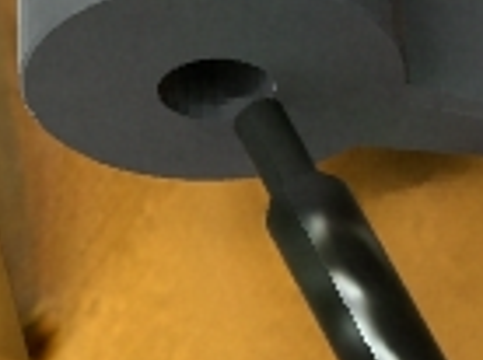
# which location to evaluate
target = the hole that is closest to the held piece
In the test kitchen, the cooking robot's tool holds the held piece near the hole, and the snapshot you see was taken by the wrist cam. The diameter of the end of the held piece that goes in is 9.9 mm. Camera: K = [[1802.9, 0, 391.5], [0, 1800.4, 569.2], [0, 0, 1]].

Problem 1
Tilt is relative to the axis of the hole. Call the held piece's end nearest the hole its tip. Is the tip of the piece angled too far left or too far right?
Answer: Too far left
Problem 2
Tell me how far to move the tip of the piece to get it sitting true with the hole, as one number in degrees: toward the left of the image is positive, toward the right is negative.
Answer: -21°
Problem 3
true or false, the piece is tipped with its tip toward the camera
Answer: false
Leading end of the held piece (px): [257, 117]
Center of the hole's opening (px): [216, 90]
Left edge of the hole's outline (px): [157, 92]
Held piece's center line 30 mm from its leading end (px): [376, 333]
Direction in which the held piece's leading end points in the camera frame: [-0.44, -0.83, 0.34]
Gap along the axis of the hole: 3.7 mm
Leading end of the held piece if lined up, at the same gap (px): [218, 120]
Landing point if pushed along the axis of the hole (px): [256, 87]
